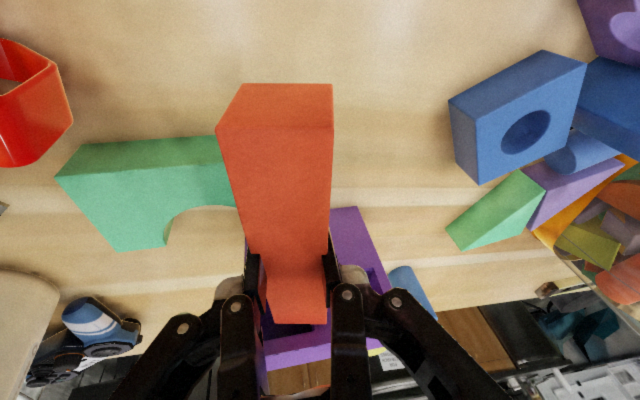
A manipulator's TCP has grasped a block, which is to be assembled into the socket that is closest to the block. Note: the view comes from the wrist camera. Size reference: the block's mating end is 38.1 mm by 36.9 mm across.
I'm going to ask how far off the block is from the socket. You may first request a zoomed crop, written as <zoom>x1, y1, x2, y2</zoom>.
<zoom>140, 90, 440, 390</zoom>
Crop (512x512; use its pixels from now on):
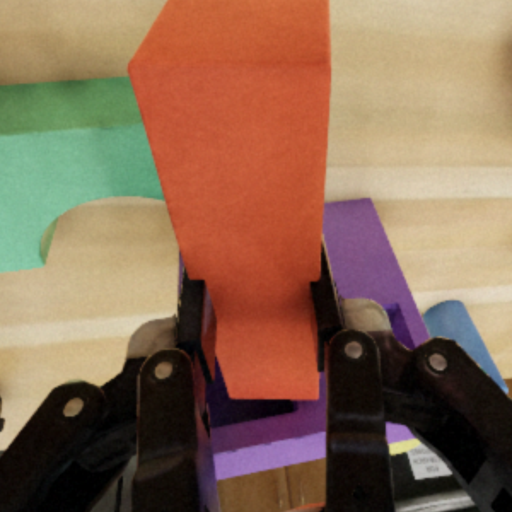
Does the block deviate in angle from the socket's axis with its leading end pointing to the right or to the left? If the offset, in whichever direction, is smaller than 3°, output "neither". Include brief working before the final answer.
Leading end at (277, 355)
50 mm back along its center line: (270, 292)
If it were straight, that would be at (274, 289)
The difference has a component of 4.4 px to the left
At about 2.8 px/mm, that's 4.4 / 2.8 = 1.6 mm
Its tail end leans asin(1.6 / 50) = 2° that way, so its leading end points to the right
Final answer: neither
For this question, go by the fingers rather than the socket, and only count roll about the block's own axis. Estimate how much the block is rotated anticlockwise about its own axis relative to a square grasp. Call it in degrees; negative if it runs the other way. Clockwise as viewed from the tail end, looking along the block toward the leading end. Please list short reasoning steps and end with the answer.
Across its leading end, its midline runs from (235, 354) to (319, 356)
Square in the fingers, that would run from (235, 360) to (319, 350)
So it's rolled about 8° clockwise
Final answer: -8
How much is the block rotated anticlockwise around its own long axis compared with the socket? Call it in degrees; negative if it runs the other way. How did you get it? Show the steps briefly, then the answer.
Across its leading end, its midline runs from (235, 354) to (319, 356)
Matched to the socket, that would run from (235, 363) to (318, 347)
So it's rolled about 12° clockwise
Final answer: -12
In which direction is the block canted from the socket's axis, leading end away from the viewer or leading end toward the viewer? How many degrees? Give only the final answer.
1° away
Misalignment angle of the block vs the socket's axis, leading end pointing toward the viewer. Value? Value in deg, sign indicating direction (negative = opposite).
-1
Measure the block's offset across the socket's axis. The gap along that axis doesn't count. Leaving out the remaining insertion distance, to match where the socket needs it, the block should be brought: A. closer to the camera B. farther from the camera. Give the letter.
A
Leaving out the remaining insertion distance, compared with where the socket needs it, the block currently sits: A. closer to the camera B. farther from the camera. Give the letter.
B
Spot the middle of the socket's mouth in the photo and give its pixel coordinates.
(244, 370)
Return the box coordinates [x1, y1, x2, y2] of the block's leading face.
[229, 314, 319, 401]
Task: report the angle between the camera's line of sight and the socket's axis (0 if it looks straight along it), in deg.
25
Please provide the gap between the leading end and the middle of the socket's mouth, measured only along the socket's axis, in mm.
1.0
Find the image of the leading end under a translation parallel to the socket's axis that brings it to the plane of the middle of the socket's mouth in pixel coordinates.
(277, 356)
